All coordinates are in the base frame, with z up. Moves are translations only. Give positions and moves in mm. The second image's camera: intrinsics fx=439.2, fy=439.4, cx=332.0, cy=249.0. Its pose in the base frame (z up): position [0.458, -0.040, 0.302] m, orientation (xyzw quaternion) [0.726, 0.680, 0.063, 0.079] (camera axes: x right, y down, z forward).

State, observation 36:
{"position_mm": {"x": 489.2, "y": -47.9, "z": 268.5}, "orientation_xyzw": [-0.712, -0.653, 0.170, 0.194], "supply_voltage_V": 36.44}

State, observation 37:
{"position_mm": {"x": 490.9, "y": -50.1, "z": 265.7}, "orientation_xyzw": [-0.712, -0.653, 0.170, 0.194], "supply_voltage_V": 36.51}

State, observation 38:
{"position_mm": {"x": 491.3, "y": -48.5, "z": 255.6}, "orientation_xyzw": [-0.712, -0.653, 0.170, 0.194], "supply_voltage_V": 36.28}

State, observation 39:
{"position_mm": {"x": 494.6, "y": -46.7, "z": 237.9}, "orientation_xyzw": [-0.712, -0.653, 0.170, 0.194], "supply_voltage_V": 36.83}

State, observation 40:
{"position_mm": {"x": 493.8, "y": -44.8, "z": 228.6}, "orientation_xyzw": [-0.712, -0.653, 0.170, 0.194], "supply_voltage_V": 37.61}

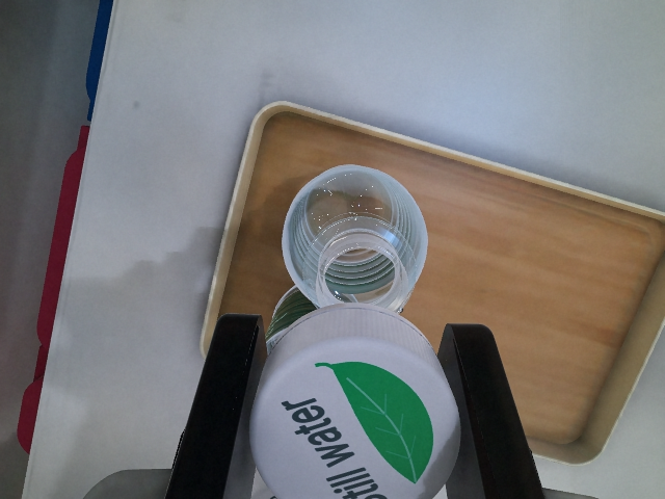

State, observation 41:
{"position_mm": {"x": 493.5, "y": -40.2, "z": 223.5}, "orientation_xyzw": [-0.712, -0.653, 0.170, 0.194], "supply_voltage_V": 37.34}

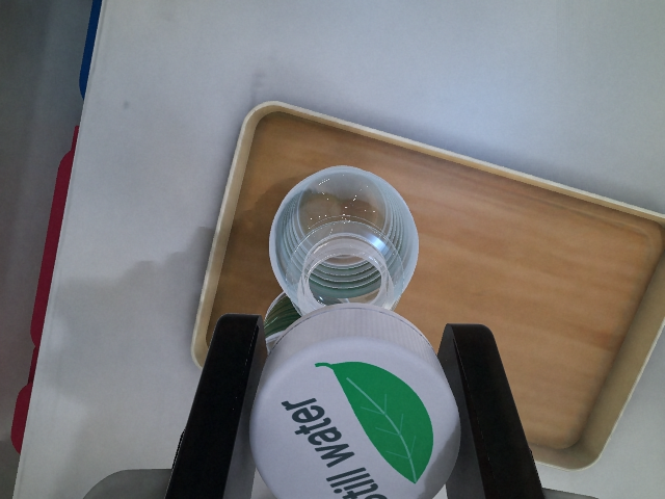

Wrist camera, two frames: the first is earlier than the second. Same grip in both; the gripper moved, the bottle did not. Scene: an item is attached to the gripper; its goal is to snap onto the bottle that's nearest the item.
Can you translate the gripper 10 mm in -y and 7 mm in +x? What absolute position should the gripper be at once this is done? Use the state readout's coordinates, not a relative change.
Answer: {"x": 500.5, "y": -50.2, "z": 223.5}

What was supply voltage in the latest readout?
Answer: 37.34 V

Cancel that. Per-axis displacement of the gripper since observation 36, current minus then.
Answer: {"x": 4.3, "y": 7.7, "z": -45.0}
